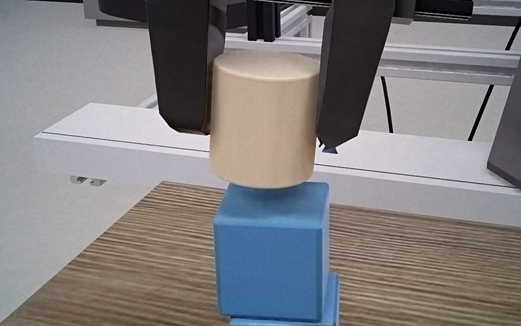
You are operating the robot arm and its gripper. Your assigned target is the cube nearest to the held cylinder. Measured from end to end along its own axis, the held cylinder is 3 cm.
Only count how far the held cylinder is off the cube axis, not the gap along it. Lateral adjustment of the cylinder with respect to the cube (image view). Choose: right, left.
Right
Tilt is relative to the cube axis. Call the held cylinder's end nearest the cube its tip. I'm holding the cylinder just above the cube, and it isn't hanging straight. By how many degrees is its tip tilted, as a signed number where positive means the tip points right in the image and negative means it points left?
-5°
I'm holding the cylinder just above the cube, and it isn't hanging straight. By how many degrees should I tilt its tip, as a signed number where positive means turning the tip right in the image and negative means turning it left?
5°
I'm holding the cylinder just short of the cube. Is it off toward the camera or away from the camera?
It's off away from the camera.
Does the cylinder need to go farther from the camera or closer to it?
Closer to the camera, by 1 mm.
